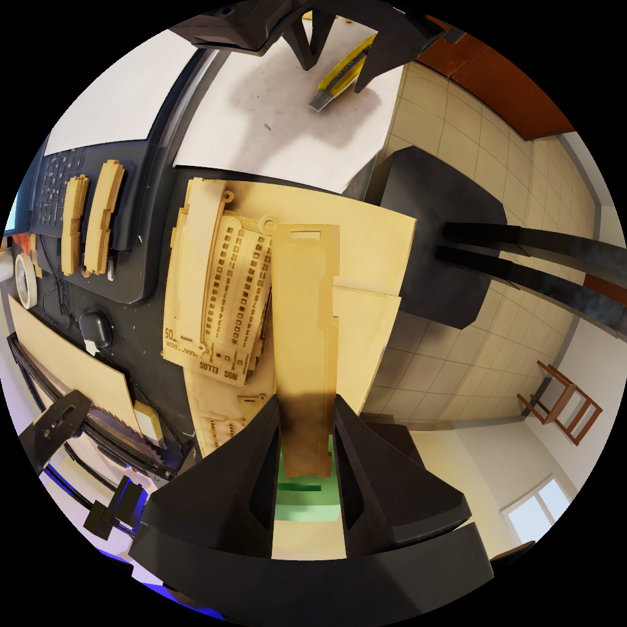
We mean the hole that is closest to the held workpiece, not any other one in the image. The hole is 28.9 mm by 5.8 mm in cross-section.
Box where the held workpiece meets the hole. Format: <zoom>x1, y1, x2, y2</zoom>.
<zoom>220, 340, 390, 510</zoom>
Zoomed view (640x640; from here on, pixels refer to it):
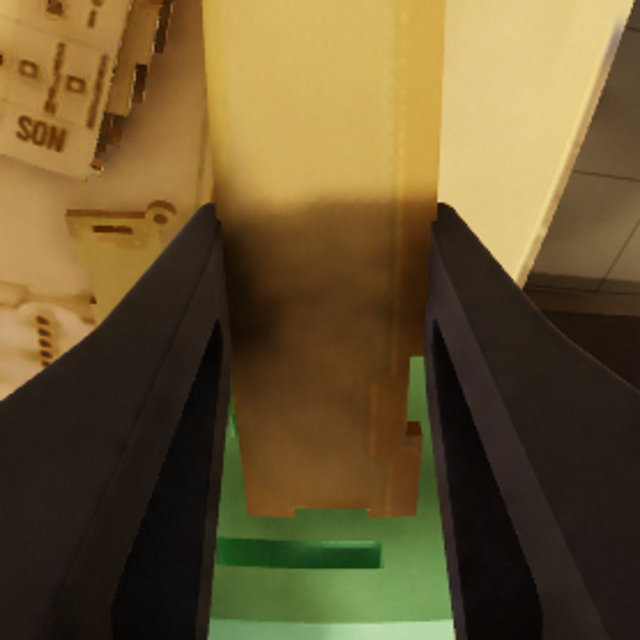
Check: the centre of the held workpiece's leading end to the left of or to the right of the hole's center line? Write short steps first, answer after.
Leading end at (331, 511), hole at (298, 554)
Gap along the axis ≈ 19.3 mm
Pushed straight in, it lands at (333, 557)
Its miss has a component of 34.1 px right
Scale that way ≈ 5.85 px/mm
Offset = 34.1 / 5.85 = 5.8 mm
So: right
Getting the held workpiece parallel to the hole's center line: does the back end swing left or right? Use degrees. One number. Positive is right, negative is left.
-1
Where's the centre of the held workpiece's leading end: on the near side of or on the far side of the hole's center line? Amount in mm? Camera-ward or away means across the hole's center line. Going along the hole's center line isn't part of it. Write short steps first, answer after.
Leading end at (331, 511), hole at (298, 554)
Gap along the axis ≈ 19.3 mm
Pushed straight in, it lands at (333, 557)
Its miss has a component of 5.1 px to the near side
Scale that way ≈ 4.81 px/mm
Offset = 5.1 / 4.81 = 1.1 mm
So: near side, 1.1 mm
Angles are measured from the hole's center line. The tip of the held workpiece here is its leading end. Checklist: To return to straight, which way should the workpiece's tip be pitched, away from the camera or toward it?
The tip should be pitched 10° away from the camera.
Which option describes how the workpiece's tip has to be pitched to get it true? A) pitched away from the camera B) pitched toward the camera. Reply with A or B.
A
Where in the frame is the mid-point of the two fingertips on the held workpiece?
(326, 238)
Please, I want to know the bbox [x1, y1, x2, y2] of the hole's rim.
[213, 536, 384, 568]
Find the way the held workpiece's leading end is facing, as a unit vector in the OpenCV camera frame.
[0.00, 0.98, 0.18]
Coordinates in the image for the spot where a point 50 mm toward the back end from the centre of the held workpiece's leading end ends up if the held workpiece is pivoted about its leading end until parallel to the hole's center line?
(323, 316)
